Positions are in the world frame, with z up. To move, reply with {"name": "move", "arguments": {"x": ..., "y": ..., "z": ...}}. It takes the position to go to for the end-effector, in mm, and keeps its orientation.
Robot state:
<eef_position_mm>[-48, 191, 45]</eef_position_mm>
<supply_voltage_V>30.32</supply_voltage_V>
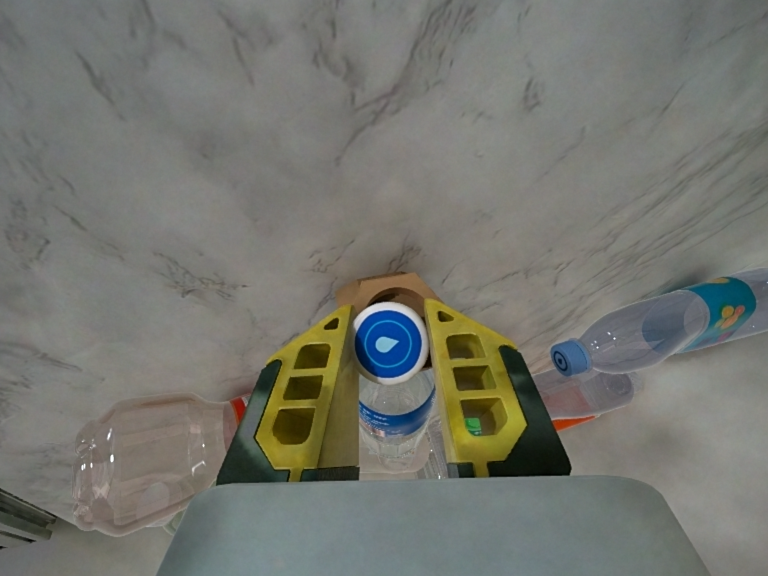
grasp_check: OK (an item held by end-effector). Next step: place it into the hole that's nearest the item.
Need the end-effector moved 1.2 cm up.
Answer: {"name": "move", "arguments": {"x": -48, "y": 191, "z": 57}}

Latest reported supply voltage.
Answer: 30.32 V
